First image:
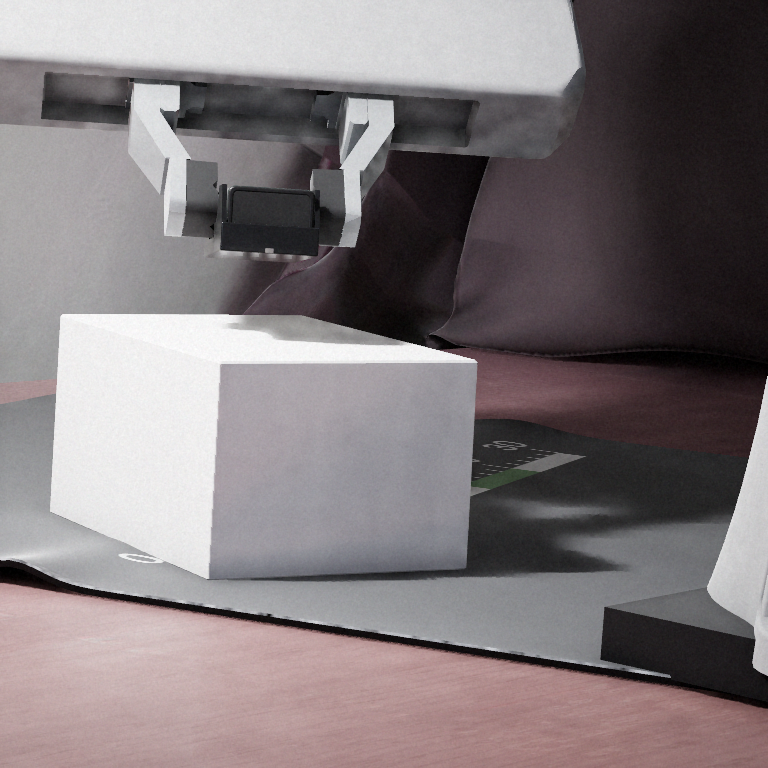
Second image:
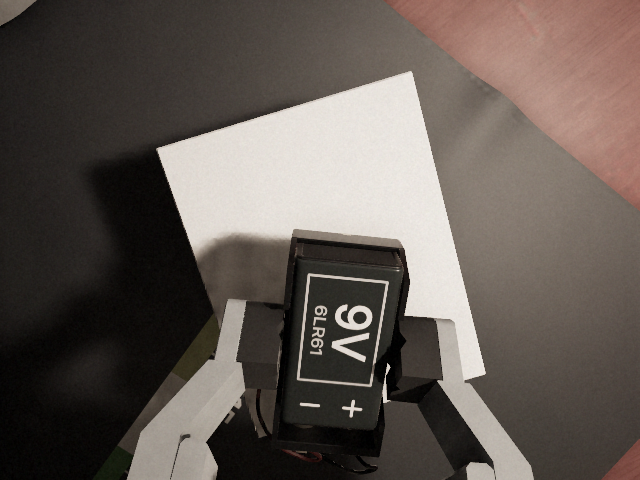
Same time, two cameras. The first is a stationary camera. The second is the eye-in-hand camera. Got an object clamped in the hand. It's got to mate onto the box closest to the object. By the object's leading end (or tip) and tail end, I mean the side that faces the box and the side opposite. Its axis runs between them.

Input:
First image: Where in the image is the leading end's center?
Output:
(259, 256)

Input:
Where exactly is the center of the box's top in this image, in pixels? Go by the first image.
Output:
(263, 336)

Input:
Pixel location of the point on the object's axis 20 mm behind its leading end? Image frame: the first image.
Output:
(263, 190)

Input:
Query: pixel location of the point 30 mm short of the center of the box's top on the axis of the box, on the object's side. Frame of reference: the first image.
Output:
(270, 236)

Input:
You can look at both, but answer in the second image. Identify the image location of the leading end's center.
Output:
(334, 324)

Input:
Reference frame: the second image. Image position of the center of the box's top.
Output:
(329, 268)

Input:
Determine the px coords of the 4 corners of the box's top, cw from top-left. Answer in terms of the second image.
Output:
(153, 148), (412, 69), (487, 375), (257, 440)

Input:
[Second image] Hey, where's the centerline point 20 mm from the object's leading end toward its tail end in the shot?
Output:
(337, 363)

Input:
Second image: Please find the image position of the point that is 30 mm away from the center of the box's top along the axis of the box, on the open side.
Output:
(334, 294)

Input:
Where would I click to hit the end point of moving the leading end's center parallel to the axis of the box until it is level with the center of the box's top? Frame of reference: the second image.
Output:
(331, 299)

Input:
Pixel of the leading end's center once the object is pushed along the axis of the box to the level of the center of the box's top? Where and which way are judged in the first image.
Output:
(254, 331)

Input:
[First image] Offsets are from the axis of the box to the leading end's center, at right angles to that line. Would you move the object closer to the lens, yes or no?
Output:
Yes

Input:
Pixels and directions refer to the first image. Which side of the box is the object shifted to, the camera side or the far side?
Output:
The far side, 10.8 mm.

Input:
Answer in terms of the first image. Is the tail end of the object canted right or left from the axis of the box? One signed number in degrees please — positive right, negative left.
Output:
-1

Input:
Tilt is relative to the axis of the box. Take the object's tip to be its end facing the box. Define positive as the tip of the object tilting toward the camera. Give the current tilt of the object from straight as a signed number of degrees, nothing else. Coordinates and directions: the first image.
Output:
8

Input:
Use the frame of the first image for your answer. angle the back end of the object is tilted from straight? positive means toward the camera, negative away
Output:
-8°

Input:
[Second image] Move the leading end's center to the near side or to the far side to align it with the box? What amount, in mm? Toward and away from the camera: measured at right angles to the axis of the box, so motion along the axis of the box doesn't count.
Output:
Near side, 11.1 mm

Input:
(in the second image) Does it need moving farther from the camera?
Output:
No.
